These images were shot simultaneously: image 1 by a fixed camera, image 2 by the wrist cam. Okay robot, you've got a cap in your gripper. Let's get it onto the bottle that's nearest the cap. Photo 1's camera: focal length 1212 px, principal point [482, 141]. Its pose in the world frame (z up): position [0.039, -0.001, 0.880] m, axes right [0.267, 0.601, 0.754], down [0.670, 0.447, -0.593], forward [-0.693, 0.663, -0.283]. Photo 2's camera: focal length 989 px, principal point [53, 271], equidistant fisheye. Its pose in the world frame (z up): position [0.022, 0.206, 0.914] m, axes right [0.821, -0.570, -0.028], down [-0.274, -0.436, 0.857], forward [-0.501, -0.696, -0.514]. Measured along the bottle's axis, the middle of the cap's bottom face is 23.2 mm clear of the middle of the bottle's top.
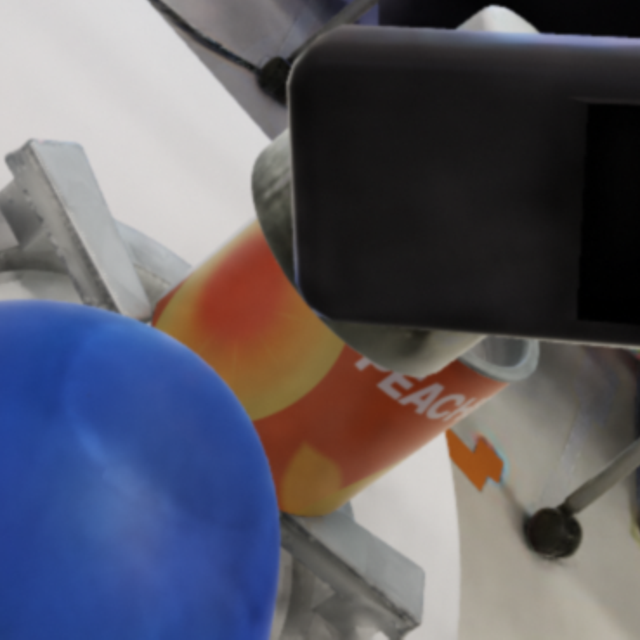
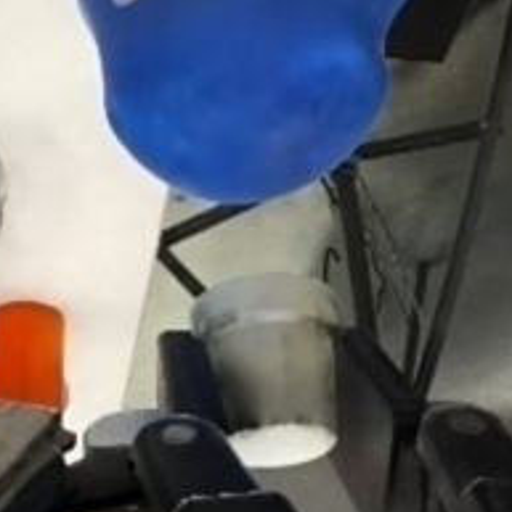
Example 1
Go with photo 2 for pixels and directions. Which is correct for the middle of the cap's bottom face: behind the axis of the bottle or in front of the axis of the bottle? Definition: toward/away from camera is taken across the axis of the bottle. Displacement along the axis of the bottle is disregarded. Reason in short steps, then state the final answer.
Photo 2: leading end at [264, 309], bottle at [266, 177]
Photo 1: leading end at [353, 257], bottle at [214, 445]
Let g be the gap along the axis, d the offset away from photo 2's camera, and s the offset to the right in photo 2
s ≈ -2.8 mm
In photo 2 it looks 21.9 mm out along the axis: 0.81 g + 0.59 d + 0.01 s = 21.9
In photo 1 it looks -6.0 mm across the axis (down is positive): -0.89 d + 0.45 s = -6.0
Solving: g = 23.2 mm, d = 5.3 mm
So: behind
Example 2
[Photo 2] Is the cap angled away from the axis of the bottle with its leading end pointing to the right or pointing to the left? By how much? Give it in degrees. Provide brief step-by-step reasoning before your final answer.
Leading end at [264, 309]
20 mm back along its center line: [274, 419]
If it were straight, that would be at [272, 419]
The difference has a component of 1.4 px to the right
At about 6.26 px/mm, that's 1.4 / 6.26 = 0.2 mm
Its rear end leans asin(0.2 / 20) = 1° that way, so its leading end points to the left
So: left, 1°
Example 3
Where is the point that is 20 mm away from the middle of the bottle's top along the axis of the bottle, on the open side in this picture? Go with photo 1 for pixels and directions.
[366, 331]
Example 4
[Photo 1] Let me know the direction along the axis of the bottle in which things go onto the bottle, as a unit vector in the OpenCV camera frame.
[-0.75, 0.59, 0.28]
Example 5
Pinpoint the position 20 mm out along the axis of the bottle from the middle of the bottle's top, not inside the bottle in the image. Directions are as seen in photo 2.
[277, 275]
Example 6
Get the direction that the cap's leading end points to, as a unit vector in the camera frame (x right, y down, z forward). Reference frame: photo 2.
[0.01, -0.86, 0.51]
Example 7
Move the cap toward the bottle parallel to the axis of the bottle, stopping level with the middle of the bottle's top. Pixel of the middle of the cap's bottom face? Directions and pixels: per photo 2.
[253, 196]
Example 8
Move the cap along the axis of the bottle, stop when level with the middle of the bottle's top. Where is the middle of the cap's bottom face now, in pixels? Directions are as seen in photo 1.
[178, 394]
